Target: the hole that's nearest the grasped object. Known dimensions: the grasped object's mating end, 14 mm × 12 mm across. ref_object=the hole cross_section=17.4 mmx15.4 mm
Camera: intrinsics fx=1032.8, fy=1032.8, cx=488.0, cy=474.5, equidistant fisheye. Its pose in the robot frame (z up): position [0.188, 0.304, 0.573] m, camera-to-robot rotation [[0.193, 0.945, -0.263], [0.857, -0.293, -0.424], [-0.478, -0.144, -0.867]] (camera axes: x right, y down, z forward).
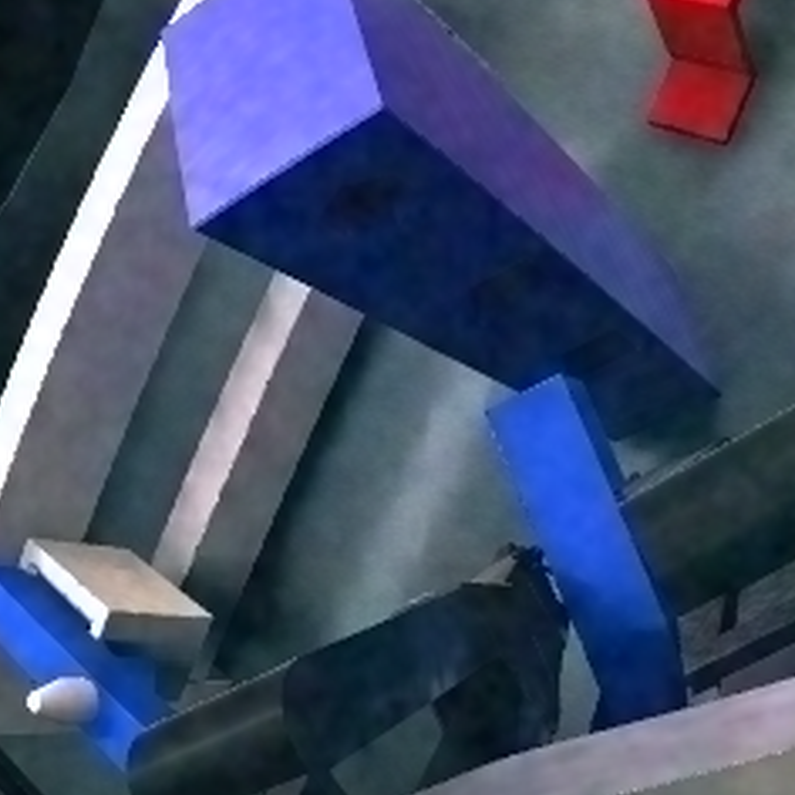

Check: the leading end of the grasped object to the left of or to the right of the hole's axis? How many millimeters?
left, 0.2 mm
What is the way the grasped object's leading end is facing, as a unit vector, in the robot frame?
[-0.98, -0.12, 0.17]
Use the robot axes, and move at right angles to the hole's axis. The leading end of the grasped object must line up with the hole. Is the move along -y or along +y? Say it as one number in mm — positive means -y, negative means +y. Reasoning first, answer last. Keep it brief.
Move right ≈ 0.2 mm, along [-0.09, 0.93, -0.35]
Move to the far side ≈ 10.4 mm, along [0.03, -0.35, -0.94]
y: 0.2 × 0.93 + 10.4 × -0.35 = -3.5 mm
Final answer: 3.5
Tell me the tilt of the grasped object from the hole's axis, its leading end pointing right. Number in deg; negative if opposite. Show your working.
Leading end at [534, 394]
50 mm back along its center line: [655, 685]
If it were straight, that would be at [629, 695]
The difference has a component of 28.4 px right
At about 6.56 px/mm, that's 28.4 / 6.56 = 4.3 mm
Its back end leans asin(4.3 / 50) = 5° that way, so its leading end points left
Final answer: -5
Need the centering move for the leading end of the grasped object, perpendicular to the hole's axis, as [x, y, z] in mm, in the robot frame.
[0.3, -3.5, -9.8]
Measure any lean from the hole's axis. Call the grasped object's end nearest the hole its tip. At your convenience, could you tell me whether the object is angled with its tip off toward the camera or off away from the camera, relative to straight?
Toward
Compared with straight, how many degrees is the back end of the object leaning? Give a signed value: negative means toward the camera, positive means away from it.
+9°
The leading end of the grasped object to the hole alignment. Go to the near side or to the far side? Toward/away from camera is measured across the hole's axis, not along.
far side
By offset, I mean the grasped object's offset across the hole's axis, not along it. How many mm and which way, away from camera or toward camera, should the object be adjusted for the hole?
10.4 mm away from the camera.
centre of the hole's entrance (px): [502, 295]
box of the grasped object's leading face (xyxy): [483, 371, 582, 415]
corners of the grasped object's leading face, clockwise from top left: [483, 410], [561, 371], [582, 379], [509, 415]
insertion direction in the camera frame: [-0.27, -0.91, 0.30]
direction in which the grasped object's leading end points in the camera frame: [-0.38, -0.91, 0.16]
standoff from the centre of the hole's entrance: 24.0 mm
